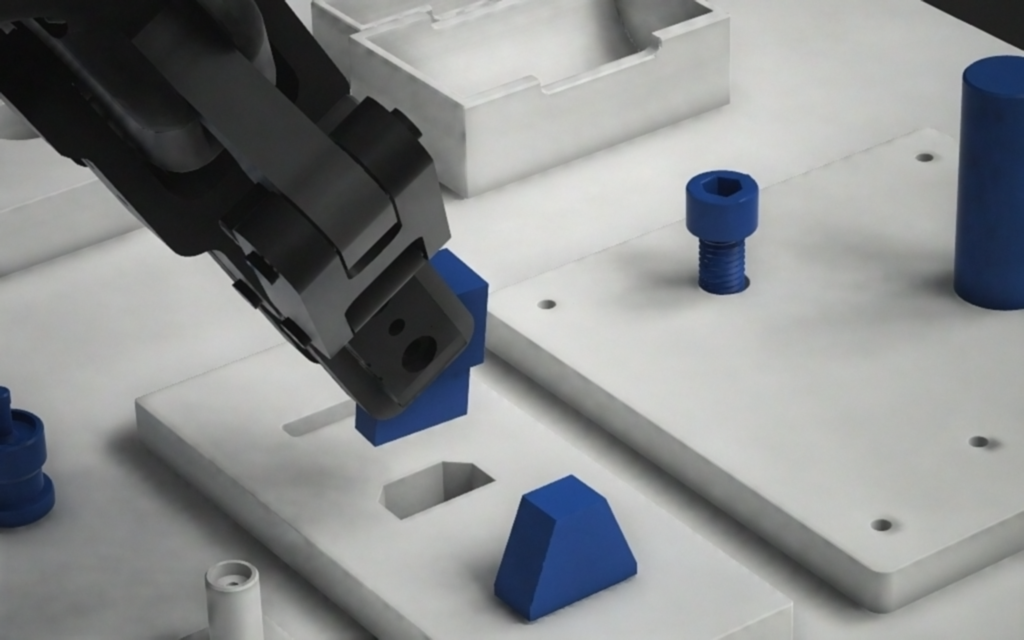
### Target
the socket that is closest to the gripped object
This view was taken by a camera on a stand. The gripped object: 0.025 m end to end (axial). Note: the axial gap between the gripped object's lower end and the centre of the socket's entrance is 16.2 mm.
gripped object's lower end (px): [405, 415]
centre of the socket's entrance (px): [430, 486]
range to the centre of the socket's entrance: 56.1 cm
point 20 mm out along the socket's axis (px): [426, 381]
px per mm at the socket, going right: 6.1
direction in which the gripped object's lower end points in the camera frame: [-0.06, 0.83, 0.56]
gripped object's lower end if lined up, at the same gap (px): [427, 401]
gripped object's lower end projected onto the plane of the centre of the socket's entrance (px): [409, 500]

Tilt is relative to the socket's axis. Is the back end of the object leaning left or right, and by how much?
Right, 5°

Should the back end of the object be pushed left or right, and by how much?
Left, 5°

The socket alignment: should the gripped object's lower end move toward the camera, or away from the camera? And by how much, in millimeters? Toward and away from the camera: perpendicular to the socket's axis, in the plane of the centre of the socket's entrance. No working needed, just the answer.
4.0 mm away

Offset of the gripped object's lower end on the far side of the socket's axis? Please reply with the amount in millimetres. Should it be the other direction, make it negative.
-4.0

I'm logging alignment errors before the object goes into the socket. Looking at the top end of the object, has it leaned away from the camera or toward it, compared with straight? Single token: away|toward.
toward

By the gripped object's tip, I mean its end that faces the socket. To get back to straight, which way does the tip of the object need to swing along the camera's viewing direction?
Toward the camera
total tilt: 6°
